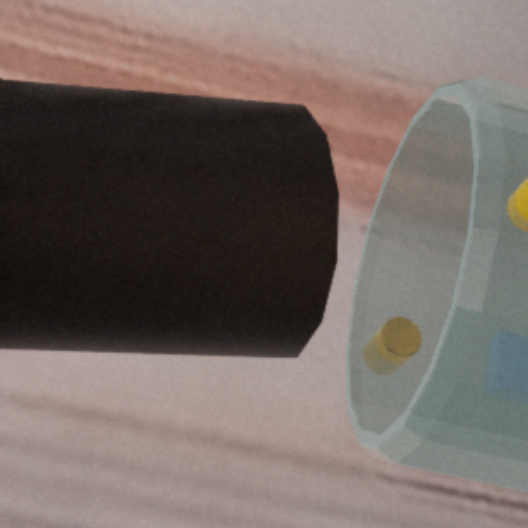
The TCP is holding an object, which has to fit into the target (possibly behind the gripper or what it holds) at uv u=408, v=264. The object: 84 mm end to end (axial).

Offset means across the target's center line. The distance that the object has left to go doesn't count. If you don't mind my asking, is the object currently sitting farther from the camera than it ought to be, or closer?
closer
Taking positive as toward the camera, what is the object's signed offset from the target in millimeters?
+3.6 mm
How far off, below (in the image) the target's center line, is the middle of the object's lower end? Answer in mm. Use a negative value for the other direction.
-0.3
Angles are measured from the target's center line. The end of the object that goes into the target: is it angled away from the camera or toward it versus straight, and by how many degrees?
Away from the camera, 9°
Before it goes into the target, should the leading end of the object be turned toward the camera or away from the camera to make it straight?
toward
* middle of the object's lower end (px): (289, 232)
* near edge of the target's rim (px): (458, 276)
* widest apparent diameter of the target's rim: 346 px
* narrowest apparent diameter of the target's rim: 96 px
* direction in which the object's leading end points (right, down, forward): [0.87, 0.03, 0.50]
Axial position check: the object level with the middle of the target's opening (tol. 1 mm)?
no
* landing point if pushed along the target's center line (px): (417, 263)
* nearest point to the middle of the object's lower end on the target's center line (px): (283, 234)
